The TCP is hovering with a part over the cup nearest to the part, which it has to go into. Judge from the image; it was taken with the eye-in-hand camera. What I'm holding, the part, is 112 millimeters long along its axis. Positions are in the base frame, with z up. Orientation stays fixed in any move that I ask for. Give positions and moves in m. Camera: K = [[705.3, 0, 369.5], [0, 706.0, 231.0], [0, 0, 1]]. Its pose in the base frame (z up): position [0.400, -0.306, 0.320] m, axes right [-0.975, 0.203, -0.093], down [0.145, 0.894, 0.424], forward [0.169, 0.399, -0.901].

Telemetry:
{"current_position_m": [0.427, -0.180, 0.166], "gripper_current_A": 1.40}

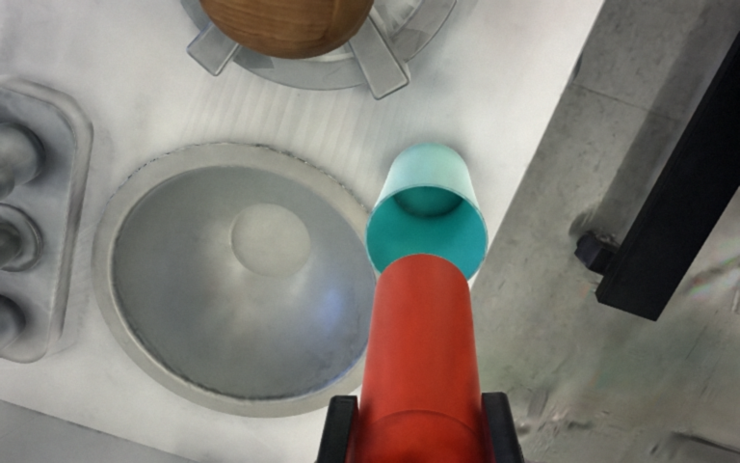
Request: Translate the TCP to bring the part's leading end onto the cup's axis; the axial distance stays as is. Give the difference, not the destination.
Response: [-0.002, -0.007, 0.000]
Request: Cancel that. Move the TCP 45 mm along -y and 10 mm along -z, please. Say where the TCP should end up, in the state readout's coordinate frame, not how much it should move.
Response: [0.427, -0.225, 0.156]
